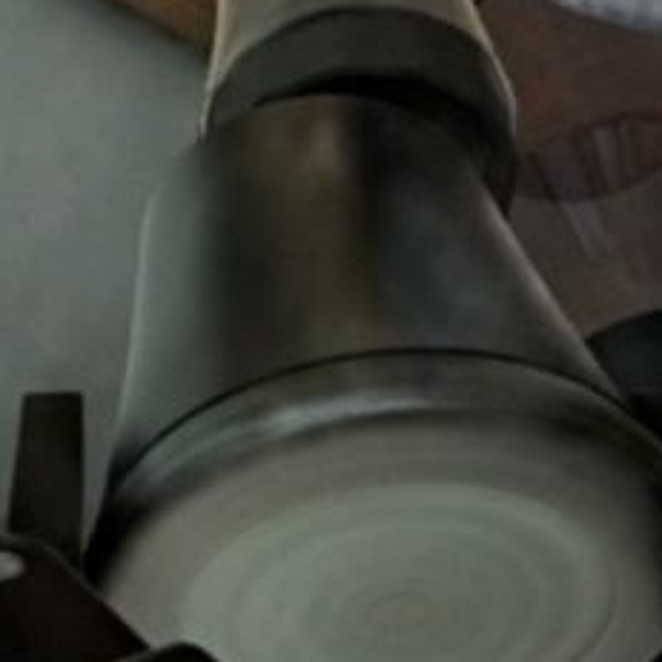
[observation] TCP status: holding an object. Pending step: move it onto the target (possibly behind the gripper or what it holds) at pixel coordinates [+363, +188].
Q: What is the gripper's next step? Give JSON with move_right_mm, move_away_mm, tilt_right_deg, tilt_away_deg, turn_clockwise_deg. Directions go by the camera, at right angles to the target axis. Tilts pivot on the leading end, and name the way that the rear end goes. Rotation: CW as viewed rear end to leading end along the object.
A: {"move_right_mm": 7.6, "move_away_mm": -0.2, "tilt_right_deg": -5, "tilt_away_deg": 0, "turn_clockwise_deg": 0}
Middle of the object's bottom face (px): (312, 233)
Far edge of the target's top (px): (372, 297)
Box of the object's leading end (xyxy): [142, 93, 484, 354]
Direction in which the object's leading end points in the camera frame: [-0.03, -0.60, 0.80]
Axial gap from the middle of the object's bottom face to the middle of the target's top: 8.4 mm
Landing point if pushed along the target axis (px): (309, 194)
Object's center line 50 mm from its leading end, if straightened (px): (335, 535)
